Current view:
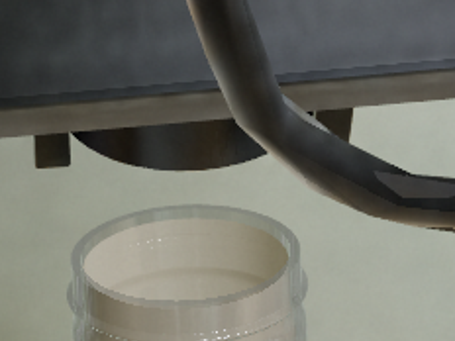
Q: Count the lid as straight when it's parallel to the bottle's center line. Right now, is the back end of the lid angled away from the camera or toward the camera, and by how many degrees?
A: Toward the camera, 10.3 degrees
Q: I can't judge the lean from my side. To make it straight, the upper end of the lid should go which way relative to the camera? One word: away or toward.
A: away
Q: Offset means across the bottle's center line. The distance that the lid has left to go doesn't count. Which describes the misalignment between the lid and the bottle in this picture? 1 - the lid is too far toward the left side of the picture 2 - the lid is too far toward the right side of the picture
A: 2
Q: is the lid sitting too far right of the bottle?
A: yes
